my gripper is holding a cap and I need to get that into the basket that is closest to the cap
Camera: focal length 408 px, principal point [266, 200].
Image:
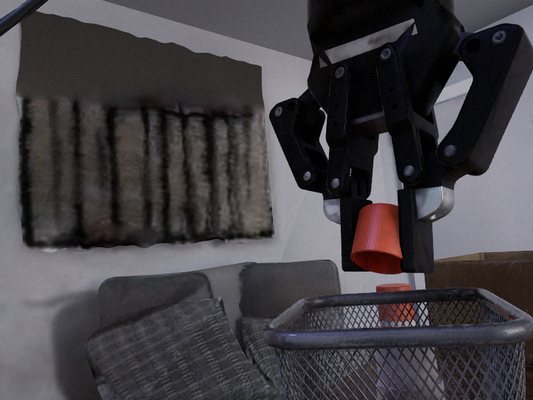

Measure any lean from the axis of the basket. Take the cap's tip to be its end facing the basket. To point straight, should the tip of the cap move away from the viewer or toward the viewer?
away

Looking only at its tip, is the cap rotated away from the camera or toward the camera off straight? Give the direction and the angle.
Toward the camera, 27°

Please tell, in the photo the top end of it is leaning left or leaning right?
right

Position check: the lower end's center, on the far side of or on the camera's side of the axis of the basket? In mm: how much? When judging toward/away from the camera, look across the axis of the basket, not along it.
Hard to tell from this view: somewhere between 10.0 mm to the camera's side and 2.0 mm to the far side. I'd look again from closer, or from another side.

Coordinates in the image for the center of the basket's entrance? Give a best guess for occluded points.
[385, 306]

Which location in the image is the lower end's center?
[379, 262]

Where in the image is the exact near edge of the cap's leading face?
[381, 251]

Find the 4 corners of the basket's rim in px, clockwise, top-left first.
[264, 330], [307, 297], [473, 289], [529, 323]

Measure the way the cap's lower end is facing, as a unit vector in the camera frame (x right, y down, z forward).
[-0.27, 0.84, -0.47]

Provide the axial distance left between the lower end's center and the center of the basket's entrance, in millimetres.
20.2 mm

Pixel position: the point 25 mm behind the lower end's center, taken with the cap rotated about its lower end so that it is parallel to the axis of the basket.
[373, 210]

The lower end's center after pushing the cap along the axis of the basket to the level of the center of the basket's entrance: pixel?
[384, 306]
